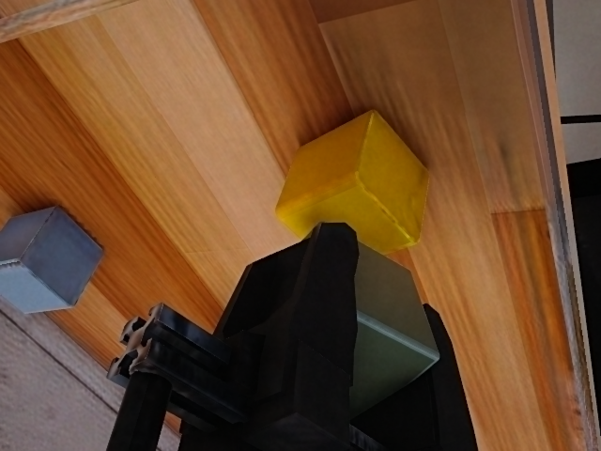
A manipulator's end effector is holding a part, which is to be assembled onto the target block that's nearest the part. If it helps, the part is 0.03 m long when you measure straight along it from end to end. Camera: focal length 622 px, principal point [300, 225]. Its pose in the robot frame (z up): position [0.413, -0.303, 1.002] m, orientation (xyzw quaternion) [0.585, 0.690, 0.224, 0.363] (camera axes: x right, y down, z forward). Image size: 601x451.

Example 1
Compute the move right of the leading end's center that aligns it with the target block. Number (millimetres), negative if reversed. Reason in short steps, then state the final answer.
Leading end at [331, 282], target block at [344, 230]
Gap along the axis ≈ 18.0 mm
Pushed straight on, it lands at [344, 229]
Its miss has a component of 0.3 px left
Scale that way ≈ 3.69 px/mm
Offset = 0.3 / 3.69 = 0.1 mm
Answer: 0.1

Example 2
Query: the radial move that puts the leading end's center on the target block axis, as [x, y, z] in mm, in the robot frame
[0.5, 0.1, 0.0]

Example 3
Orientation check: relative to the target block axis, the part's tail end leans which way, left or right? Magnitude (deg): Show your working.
Leading end at [331, 282]
10 mm back along its center line: [335, 309]
If it were straight, that would be at [322, 314]
The difference has a component of 11.1 px right
At about 4.15 px/mm, that's 11.1 / 4.15 = 2.7 mm
Its tail end leans asin(2.7 / 10) = 16° that way, so its leading end points left
Answer: 16° right

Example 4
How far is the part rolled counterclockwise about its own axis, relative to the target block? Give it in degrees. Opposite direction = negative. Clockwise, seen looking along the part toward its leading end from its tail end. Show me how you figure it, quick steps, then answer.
Across its leading end, its midline runs from [296, 318] to [368, 243]
Matched to the target block, that would run from [287, 312] to [377, 250]
So it's rolled about 13° counterclockwise
Answer: 13

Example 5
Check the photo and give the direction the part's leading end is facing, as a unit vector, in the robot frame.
[0.26, -0.28, -0.92]

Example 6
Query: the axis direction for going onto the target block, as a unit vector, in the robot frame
[0.00, 0.00, -1.00]

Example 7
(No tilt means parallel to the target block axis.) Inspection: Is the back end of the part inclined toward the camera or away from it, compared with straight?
The back end is inclined 16° toward the camera.

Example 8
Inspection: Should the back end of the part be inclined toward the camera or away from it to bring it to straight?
The back end should be inclined 16° away from the camera.

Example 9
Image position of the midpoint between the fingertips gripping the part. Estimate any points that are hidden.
[350, 288]

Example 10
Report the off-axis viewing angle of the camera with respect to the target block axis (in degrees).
50

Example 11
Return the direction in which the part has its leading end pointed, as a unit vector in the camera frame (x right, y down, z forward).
[-0.07, -0.57, 0.82]

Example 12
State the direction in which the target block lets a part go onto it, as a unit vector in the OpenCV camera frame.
[0.24, -0.73, 0.64]

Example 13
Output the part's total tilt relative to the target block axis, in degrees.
22
